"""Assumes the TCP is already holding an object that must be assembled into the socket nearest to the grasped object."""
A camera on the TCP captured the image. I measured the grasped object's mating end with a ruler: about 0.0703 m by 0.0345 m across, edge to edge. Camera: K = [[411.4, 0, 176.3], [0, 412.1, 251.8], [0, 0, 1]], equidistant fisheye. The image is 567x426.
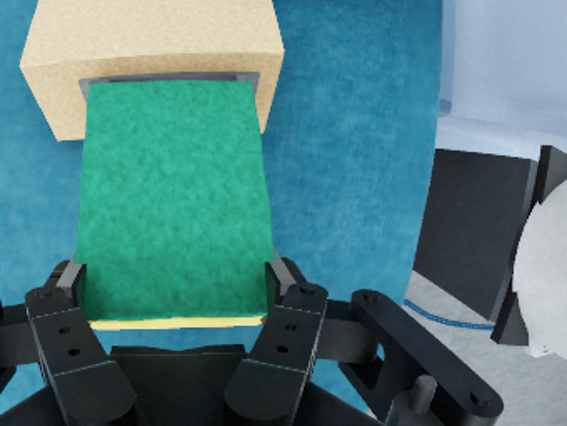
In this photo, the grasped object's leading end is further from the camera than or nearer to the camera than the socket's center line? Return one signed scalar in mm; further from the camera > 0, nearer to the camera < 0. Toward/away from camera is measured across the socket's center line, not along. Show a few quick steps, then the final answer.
Leading end at (170,102), socket at (170,100)
Gap along the axis ≈ 6.5 mm
Pushed straight in, it lands at (170,91)
Its miss has a component of 9.6 px nearer to the camera
Scale that way ≈ 1.31 px/mm
Offset = 9.6 / 1.31 = 7.3 mm
Final answer: -7.3

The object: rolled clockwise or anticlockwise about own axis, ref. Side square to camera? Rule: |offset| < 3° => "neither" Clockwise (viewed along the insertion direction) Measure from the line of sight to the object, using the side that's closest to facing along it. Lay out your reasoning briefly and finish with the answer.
Across its leading end, its midline runs from (95,104) to (245,102)
Square to the camera, that would run from (95,105) to (245,102)
So it's rolled about 1° clockwise
Final answer: neither

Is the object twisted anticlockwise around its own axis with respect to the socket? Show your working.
Across its leading end, its midline runs from (95,104) to (245,102)
Matched to the socket, that would run from (95,106) to (245,100)
So it's rolled about 3° clockwise
Final answer: No
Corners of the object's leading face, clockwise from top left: (89,80), (251,79), (239,123), (100,125)
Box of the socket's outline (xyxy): [87, 74, 250, 126]
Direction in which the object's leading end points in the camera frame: [-0.02, -0.95, 0.31]
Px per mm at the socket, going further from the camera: 1.3
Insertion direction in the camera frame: [-0.01, -0.95, 0.30]
